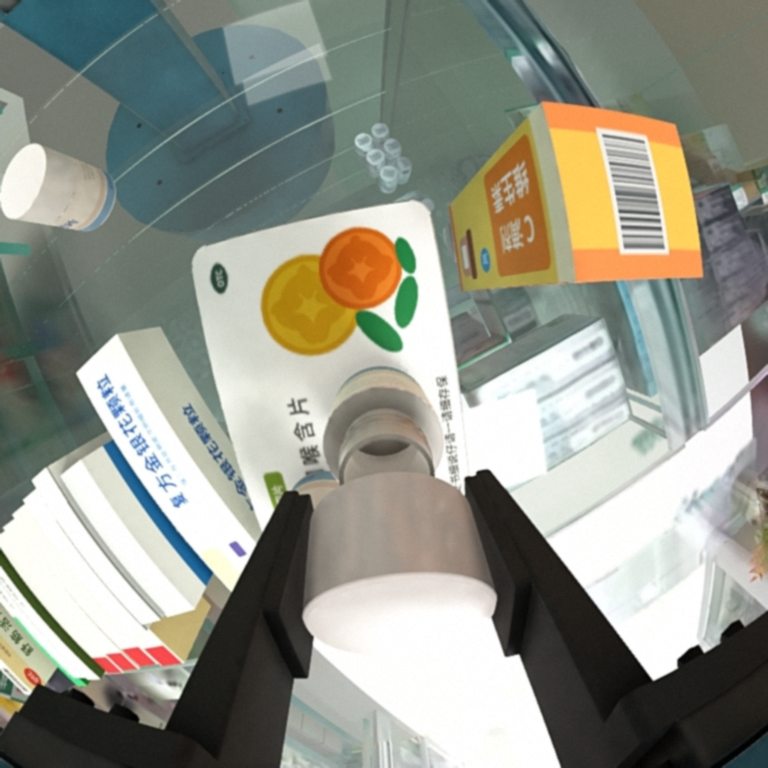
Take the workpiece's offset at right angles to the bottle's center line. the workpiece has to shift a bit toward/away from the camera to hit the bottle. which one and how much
toward, 8 mm
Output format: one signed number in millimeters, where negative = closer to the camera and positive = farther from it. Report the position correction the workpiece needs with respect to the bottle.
-8
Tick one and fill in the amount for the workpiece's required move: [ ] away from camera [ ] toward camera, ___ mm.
Toward camera, 8 mm
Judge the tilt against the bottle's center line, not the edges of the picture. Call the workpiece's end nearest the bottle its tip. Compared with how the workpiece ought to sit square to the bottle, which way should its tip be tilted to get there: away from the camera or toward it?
Away from the camera
